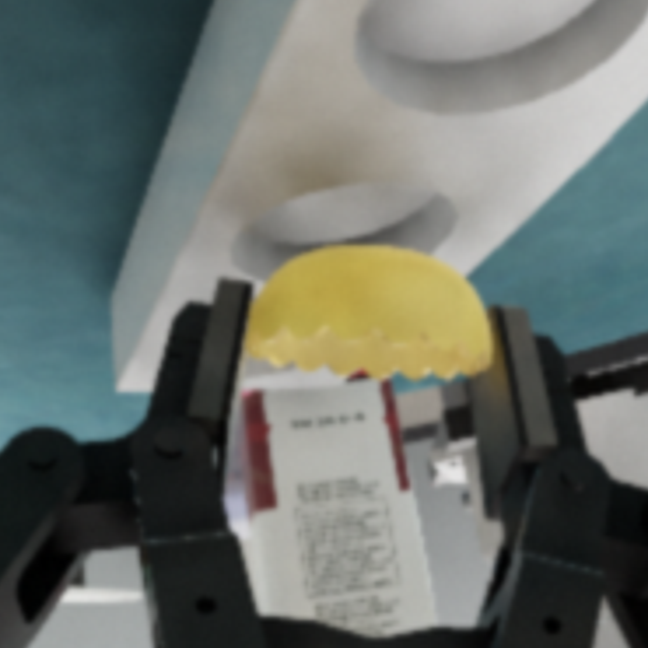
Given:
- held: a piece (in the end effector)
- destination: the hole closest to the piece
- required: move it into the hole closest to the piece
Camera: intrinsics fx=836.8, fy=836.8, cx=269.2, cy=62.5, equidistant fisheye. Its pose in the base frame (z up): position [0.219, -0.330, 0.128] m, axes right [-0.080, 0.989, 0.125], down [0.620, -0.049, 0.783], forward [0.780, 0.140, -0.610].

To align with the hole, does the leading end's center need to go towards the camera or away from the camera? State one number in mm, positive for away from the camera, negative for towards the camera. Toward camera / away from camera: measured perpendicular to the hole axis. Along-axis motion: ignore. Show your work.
Leading end at (374, 262), hole at (344, 241)
Gap along the axis ≈ 12.6 mm
Pushed straight in, it lands at (362, 206)
Its miss has a component of 30.1 px towards the camera
Scale that way ≈ 2.05 px/mm
Offset = 30.1 / 2.05 = 14.7 mm
Answer: 14.7
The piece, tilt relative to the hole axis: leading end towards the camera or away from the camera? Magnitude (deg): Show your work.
If it were straight, the piece would be seen about 67° from end-on
It's seen about 75° from end-on
Its tail end leans 75 - 67 = 8° away from the camera, so its leading end points towards the camera
Answer: towards, 8 degrees
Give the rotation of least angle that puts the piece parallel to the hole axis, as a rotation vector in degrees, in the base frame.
[-13, -10, 0]
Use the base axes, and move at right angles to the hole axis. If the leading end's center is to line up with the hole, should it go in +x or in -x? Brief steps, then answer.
Move right ≈ -5.1 mm, along [-0.25, 0.97, 0.00]
Move away from the camera ≈ 14.7 mm, along [0.97, 0.25, 0.00]
x: -5.1 × -0.25 + 14.7 × 0.97 = 15.5 mm
Answer: +x
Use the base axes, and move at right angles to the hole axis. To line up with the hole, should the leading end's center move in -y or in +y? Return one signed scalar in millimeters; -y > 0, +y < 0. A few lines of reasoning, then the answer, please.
Move right ≈ -5.1 mm, along [-0.25, 0.97, 0.00]
Move away from the camera ≈ 14.7 mm, along [0.97, 0.25, 0.00]
y: -5.1 × 0.97 + 14.7 × 0.25 = -1.3 mm
Answer: 1.3
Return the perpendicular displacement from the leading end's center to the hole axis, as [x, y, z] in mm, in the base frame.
[15.5, -1.3, 0.0]
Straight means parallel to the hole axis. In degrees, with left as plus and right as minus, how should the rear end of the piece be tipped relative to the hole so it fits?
-15°
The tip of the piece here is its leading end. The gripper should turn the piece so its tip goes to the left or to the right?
So the tip goes to the left.
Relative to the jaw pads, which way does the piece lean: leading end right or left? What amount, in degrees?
0 degrees
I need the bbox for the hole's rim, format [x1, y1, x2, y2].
[230, 182, 458, 287]
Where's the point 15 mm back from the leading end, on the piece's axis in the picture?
(368, 337)
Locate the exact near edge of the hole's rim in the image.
(332, 187)
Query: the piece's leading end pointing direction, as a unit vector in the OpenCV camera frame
[0.11, -0.87, 0.47]
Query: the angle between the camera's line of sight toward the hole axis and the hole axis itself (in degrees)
65 degrees
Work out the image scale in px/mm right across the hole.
4.6
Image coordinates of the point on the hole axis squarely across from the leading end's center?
(354, 293)
